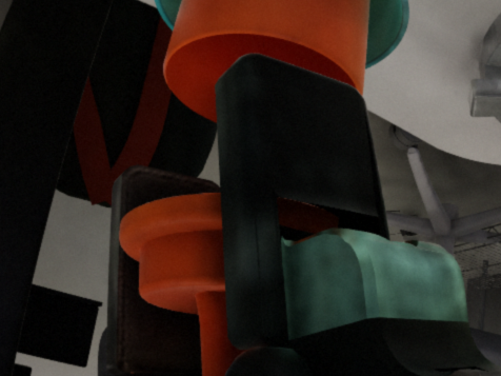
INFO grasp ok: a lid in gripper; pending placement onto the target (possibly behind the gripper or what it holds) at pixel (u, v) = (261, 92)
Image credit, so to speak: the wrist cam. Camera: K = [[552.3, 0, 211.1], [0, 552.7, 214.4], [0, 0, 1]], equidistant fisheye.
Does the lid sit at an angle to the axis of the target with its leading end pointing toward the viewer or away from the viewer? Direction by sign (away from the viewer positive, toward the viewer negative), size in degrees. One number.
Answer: 2
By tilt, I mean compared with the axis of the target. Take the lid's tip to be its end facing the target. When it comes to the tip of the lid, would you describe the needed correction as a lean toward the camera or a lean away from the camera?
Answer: Toward
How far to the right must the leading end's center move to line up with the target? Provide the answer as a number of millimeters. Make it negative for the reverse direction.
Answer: 0.3
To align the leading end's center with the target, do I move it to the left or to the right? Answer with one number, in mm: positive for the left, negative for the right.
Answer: -0.3
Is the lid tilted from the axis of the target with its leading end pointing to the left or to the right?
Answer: left
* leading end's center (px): [234, 234]
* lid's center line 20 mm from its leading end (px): [228, 363]
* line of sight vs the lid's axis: 73°
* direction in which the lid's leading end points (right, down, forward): [0.05, -0.94, 0.33]
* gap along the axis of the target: 26.0 mm
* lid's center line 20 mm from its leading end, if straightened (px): [211, 361]
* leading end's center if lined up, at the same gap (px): [236, 235]
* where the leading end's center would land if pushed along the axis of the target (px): [259, 91]
